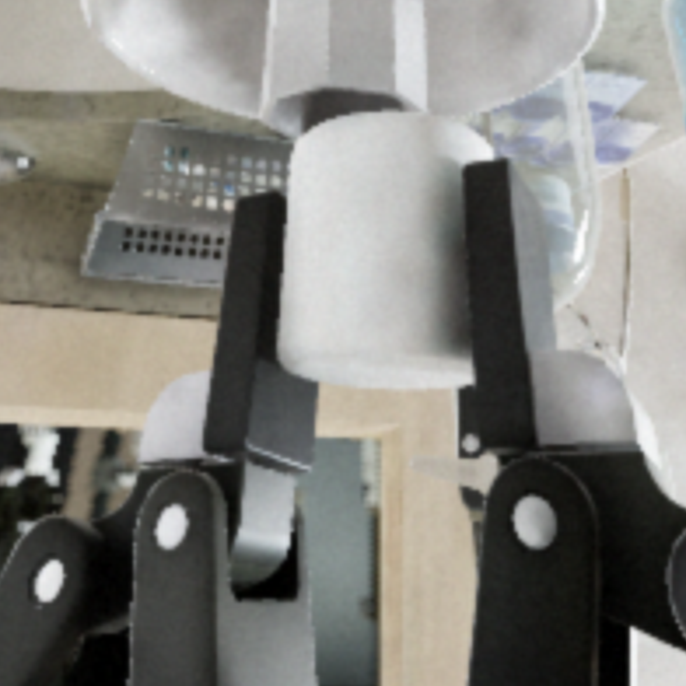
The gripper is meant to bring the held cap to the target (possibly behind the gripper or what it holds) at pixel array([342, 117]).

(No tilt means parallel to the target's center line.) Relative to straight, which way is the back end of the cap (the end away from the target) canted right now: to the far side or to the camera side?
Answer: Camera side

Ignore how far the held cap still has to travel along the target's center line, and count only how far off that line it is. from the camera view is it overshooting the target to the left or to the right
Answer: to the right

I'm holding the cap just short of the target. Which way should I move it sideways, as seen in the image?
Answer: Left.

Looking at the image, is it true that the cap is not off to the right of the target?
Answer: No

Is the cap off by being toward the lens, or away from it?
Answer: Away from the lens, 4.0 mm.
